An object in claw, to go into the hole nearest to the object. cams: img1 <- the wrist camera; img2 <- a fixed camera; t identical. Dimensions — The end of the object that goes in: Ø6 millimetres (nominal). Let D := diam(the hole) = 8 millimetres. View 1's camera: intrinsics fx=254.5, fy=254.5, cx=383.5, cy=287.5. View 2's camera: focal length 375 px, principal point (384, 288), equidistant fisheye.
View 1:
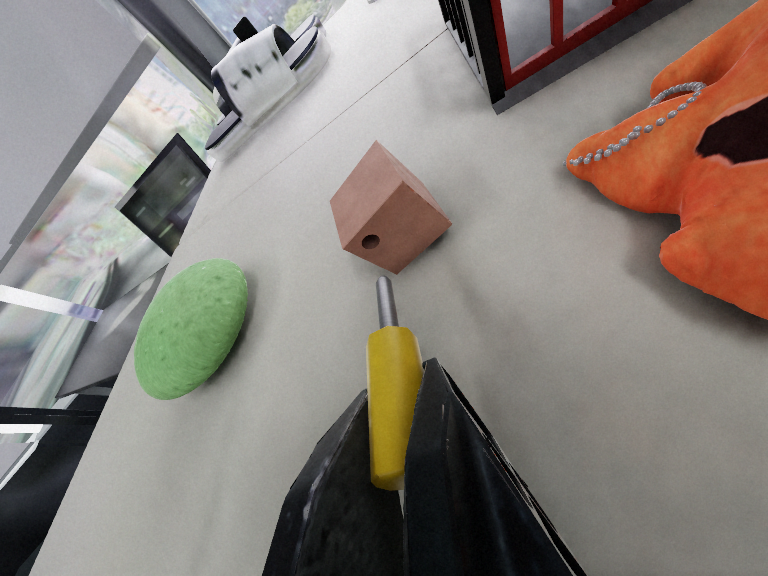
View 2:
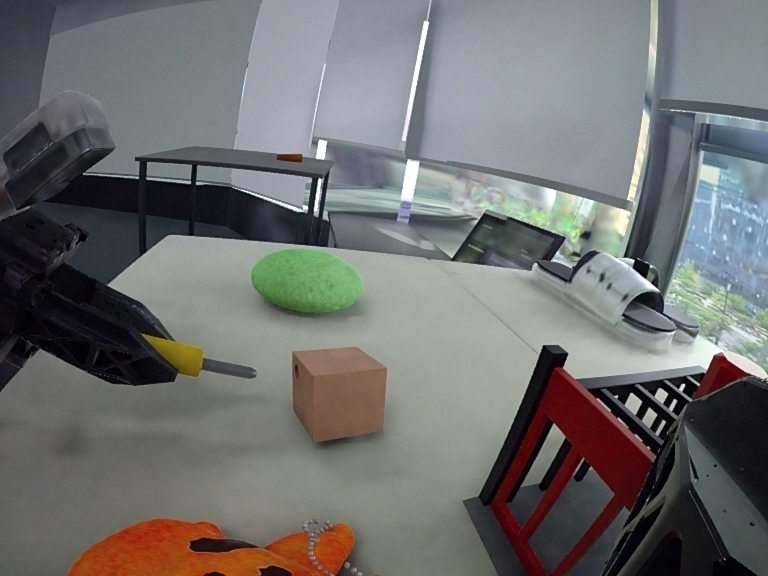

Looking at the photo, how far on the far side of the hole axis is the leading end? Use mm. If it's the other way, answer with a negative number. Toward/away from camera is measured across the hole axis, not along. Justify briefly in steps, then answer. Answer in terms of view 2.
View 2: leading end at (255, 374), hole at (296, 371)
View 1: leading end at (383, 278), hole at (370, 242)
Let g be the gap along the axis, d the offset away from view 2's camera, and s the offset downward in view 2
s ≈ -0.5 mm
In view 2 it looks 20.6 mm out along the axis: 0.97 g + 0.25 d = 20.6
In view 1 it looks -0.6 mm across the axis (right is positive): -0.58 d + 0.81 s = -0.6
Solving: g = 21.2 mm, d = 0.3 mm
Final answer: +0.3
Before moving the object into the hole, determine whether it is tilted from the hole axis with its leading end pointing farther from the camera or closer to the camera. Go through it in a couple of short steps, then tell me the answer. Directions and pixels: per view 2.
If it were straight, the object would be seen about 82° from end-on
It's seen about 77° from end-on
Its rear end leans 82 - 77 = 5° closer to the camera, so its leading end points farther from the camera
Final answer: Farther
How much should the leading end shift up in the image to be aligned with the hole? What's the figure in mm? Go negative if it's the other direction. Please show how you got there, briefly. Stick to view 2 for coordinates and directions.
Leading end at (255, 374), hole at (296, 371)
Gap along the axis ≈ 21.2 mm
Pushed straight in, it lands at (296, 371)
Its miss has a component of 0.9 px up in the image
Scale that way ≈ 1.94 px/mm
Offset = 0.9 / 1.94 = 0.5 mm
Final answer: -0.5
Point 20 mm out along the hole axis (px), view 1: (383, 276)
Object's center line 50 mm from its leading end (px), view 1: (401, 417)
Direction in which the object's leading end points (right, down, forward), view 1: [-0.08, -0.66, 0.74]
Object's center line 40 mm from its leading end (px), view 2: (177, 358)
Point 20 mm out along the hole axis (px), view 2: (258, 374)
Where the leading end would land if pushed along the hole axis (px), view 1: (369, 242)
